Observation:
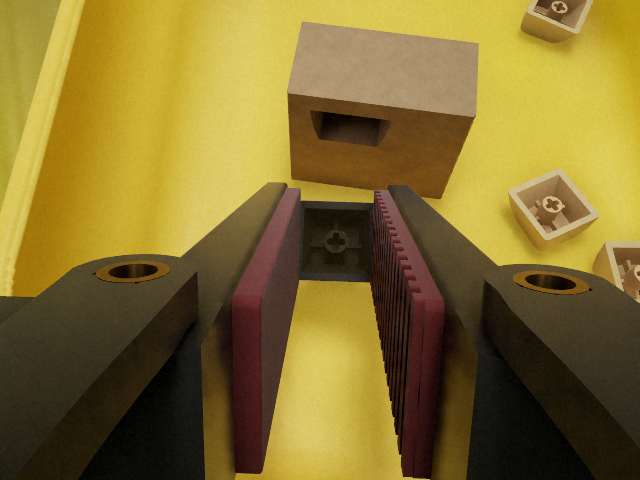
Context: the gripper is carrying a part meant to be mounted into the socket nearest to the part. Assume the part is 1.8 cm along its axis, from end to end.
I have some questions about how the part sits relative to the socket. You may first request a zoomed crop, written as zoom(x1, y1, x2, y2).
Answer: zoom(260, 70, 560, 370)
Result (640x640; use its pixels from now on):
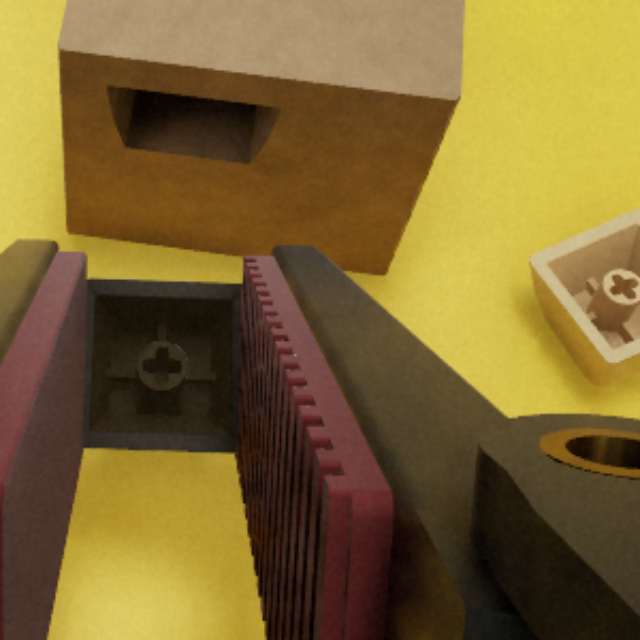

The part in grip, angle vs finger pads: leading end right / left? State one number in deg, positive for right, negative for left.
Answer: 0

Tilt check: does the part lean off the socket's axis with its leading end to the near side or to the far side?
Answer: near side

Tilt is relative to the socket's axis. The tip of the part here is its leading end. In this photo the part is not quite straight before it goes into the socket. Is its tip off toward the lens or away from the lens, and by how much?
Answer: Toward the lens, 12°

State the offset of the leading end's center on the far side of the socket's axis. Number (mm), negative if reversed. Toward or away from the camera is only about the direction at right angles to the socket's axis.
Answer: 0

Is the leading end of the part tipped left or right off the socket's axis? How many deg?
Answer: left, 7°

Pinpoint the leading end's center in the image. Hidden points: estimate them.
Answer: [163, 291]

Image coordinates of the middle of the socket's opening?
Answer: [190, 127]

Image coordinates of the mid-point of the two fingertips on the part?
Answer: [161, 359]

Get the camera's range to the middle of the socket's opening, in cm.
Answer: 14.7 cm

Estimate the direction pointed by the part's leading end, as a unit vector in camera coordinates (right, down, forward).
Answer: [0.03, -0.97, 0.24]

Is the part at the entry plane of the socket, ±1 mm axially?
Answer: no

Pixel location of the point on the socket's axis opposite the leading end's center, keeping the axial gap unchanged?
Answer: [165, 291]

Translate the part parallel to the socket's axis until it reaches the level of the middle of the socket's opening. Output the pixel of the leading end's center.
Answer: [188, 128]

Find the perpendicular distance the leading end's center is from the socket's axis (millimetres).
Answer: 0 mm
